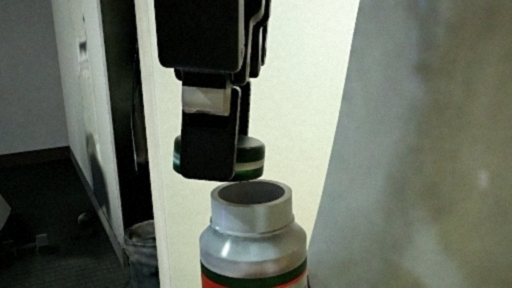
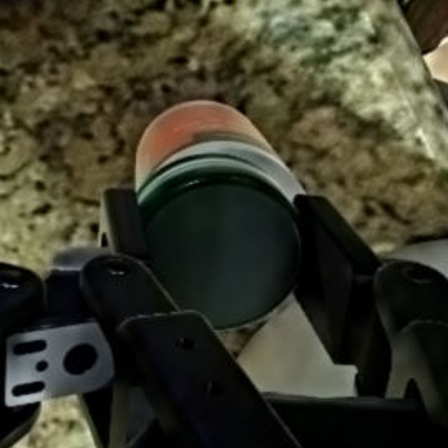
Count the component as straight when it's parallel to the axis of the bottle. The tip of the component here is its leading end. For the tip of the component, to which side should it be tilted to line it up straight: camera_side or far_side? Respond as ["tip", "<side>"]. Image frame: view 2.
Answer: ["tip", "far_side"]
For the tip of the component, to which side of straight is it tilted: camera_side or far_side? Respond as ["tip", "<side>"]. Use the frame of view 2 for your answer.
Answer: ["tip", "camera_side"]
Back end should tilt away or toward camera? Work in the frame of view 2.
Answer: toward
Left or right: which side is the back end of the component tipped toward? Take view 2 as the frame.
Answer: Right
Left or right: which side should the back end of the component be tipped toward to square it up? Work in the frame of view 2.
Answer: Left
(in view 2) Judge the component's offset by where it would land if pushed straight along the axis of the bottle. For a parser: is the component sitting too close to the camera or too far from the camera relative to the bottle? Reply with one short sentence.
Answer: It is too close to the camera.
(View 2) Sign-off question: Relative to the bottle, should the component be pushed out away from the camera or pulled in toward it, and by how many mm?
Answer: Out away from the camera, 15.6 mm
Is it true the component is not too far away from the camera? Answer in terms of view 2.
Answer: Yes
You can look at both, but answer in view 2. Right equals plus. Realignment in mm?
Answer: 4.1 mm
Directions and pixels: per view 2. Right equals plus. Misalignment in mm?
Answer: -4.1 mm
